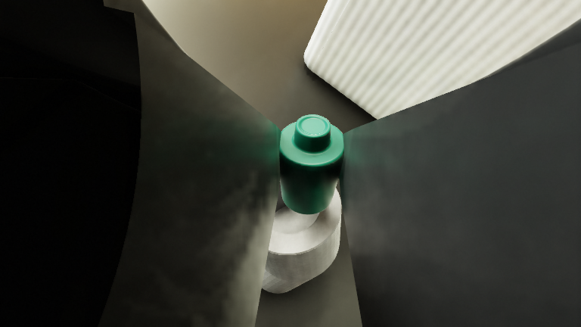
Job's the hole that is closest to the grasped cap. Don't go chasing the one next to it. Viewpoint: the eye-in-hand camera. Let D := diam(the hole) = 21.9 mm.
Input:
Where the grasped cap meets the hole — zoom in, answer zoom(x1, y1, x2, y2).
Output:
zoom(210, 70, 400, 260)
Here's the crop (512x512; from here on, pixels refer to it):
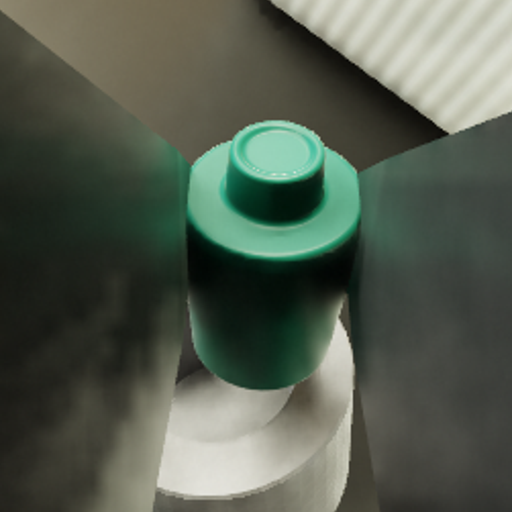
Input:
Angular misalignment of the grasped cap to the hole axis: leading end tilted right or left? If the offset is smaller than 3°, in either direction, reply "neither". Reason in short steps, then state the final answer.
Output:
Leading end at (261, 335)
20 mm back along its center line: (268, 218)
If it were straight, that would be at (250, 232)
The difference has a component of 21.1 px right
At about 9.49 px/mm, that's 21.1 / 9.49 = 2.2 mm
Its tail end leans asin(2.2 / 20) = 6° that way, so its leading end points left
Final answer: left
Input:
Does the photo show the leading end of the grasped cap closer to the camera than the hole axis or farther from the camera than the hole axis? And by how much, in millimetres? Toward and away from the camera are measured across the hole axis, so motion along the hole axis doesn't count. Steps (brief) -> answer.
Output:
Leading end at (261, 335), hole at (214, 365)
Gap along the axis ≈ 7.5 mm
Pushed straight in, it lands at (264, 366)
Its miss has a component of 8.5 px closer to the camera
Scale that way ≈ 6.63 px/mm
Offset = 8.5 / 6.63 = 1.3 mm
Final answer: 1.3 mm closer
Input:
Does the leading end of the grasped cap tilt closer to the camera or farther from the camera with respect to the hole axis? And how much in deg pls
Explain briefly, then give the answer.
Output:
Leading end at (261, 335)
20 mm back along its center line: (268, 218)
If it were straight, that would be at (250, 232)
The difference has a component of 12.0 px farther from the camera
At about 7.28 px/mm, that's 12.0 / 7.28 = 1.6 mm
Its tail end leans asin(1.6 / 20) = 5° that way, so its leading end points closer to the camera
Final answer: 5° closer
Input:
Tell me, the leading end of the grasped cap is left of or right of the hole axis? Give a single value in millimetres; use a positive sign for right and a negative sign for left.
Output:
6.4
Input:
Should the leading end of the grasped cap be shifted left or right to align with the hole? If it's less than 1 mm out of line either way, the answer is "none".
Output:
left
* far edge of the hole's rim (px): (205, 298)
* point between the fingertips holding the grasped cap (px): (264, 206)
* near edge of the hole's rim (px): (224, 441)
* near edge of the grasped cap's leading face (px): (272, 393)
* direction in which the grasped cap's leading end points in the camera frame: [0.00, 0.69, 0.72]
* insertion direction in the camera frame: [0.10, 0.62, 0.78]
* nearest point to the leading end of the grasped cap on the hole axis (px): (208, 334)
